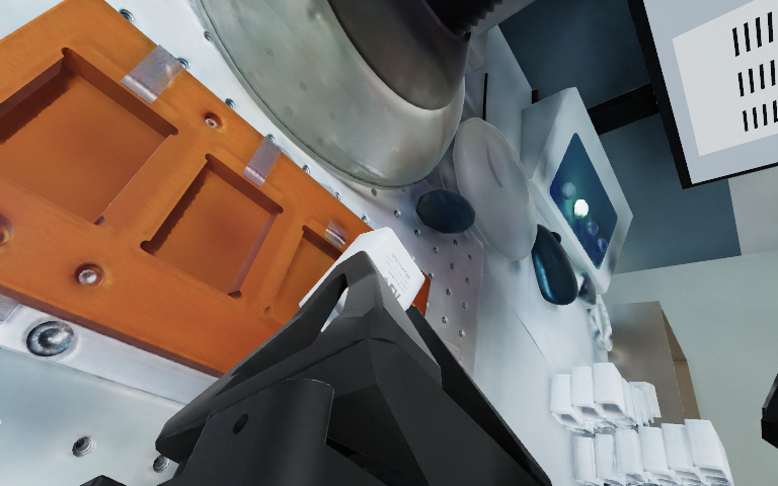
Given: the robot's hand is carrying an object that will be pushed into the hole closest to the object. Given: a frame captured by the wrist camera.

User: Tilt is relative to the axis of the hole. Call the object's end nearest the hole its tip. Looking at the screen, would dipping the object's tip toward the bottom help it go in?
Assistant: Yes

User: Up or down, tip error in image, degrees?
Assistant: Up 4°

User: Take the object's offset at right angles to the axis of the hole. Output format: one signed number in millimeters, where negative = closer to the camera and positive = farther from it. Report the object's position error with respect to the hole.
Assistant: 6.7

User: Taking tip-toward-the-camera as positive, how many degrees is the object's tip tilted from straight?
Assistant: -5 degrees

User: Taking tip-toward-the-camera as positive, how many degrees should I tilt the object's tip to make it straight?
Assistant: 5 degrees

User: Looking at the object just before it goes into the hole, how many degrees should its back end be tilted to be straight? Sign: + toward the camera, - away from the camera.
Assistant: -5°

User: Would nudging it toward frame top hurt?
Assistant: No

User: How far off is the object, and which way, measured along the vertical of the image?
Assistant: 6.4 mm toward the bottom

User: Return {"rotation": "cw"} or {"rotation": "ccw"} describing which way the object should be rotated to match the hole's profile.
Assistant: {"rotation": "ccw"}
